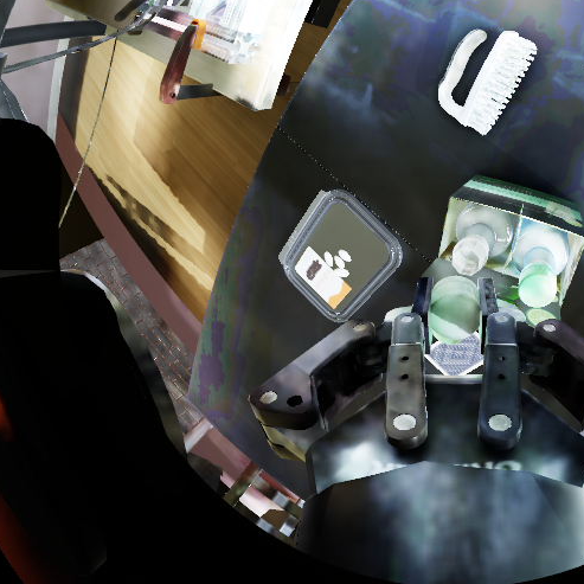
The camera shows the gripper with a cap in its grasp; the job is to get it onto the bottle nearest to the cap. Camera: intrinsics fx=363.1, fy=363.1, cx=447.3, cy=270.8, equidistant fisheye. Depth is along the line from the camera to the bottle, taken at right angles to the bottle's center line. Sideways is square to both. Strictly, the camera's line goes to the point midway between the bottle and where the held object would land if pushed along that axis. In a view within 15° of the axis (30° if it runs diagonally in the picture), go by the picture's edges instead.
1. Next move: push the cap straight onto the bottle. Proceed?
No. Swing the cap's back end 12° left and 7° to the far side, pivoting on its leading end. Shift the cap 4 mm left and 7 mm to the far side. Then slide it straight on.

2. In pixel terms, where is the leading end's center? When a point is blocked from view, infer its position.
[455, 298]

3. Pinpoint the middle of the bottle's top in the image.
[466, 261]

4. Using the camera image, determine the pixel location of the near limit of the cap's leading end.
[465, 277]

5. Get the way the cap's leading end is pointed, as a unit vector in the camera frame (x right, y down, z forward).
[0.02, -0.40, 0.92]

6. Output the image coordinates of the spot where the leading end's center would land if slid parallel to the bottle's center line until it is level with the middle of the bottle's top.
[477, 255]

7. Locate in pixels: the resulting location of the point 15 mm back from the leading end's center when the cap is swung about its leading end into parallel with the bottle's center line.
[447, 312]

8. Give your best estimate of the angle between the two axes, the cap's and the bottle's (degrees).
14
